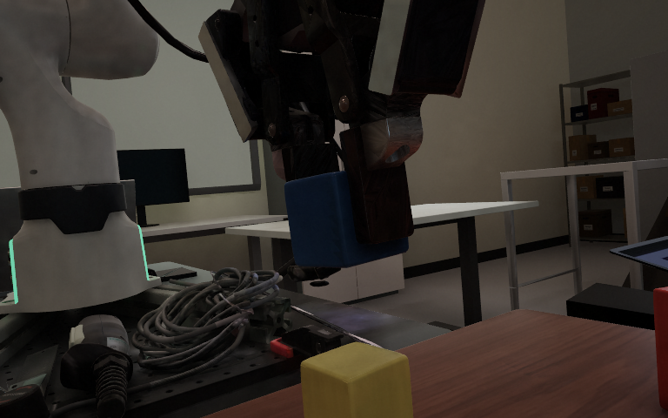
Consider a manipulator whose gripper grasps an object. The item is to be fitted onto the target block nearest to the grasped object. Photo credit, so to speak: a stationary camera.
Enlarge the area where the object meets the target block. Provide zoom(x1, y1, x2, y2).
zoom(210, 70, 550, 410)
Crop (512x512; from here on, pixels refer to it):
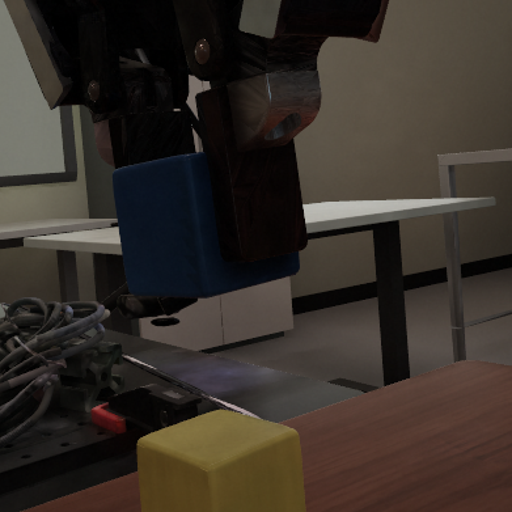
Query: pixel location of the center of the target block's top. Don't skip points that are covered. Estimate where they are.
[216, 432]
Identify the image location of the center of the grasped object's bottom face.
[214, 285]
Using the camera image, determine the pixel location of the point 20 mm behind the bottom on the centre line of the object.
[201, 201]
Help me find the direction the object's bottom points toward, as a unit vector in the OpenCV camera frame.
[0.15, 0.99, 0.02]
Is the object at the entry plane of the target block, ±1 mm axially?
No
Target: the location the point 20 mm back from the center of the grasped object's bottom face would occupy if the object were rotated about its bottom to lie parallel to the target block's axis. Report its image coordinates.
[207, 201]
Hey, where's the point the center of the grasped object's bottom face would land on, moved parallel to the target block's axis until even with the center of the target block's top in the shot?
[226, 434]
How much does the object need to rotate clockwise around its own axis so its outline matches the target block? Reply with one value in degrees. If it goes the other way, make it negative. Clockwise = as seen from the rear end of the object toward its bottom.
-1
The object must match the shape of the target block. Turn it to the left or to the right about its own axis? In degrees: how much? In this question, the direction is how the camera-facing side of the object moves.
1° right
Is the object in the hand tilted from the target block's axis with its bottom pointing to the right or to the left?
Right
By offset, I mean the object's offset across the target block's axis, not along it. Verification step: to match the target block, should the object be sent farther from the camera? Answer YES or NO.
YES
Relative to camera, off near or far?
Near
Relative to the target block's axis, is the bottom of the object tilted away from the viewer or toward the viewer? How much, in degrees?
1° toward
